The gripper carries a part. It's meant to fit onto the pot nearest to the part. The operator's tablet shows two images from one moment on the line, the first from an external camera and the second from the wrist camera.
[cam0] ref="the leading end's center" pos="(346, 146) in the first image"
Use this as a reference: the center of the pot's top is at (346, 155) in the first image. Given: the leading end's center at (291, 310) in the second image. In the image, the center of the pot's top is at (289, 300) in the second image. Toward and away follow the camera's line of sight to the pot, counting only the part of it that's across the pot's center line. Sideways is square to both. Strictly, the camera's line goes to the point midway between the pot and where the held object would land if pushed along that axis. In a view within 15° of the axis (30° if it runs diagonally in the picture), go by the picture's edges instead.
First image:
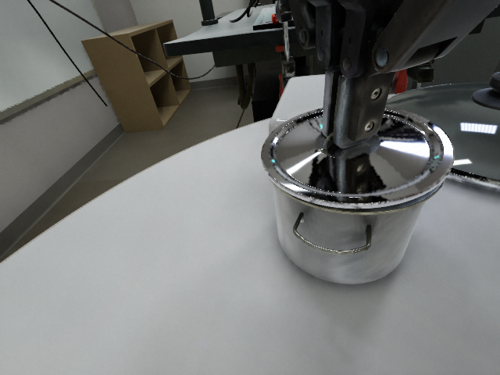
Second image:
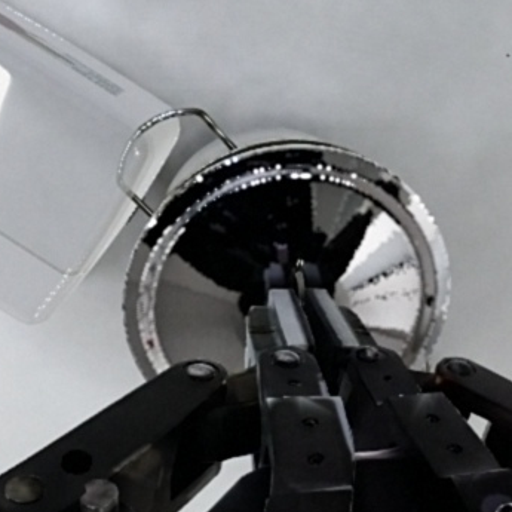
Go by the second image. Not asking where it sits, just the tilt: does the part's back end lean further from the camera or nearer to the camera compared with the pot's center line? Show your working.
If it were straight, the part would be seen about 26° from end-on
It's seen about 30° from end-on
Its back end leans 30 - 26 = 4° further from the camera, so its leading end points nearer to the camera
=> further
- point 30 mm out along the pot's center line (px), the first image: (352, 105)
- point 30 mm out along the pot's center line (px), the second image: (303, 346)
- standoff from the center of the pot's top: 5.8 mm
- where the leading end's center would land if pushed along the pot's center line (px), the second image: (288, 302)
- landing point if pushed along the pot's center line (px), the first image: (345, 155)
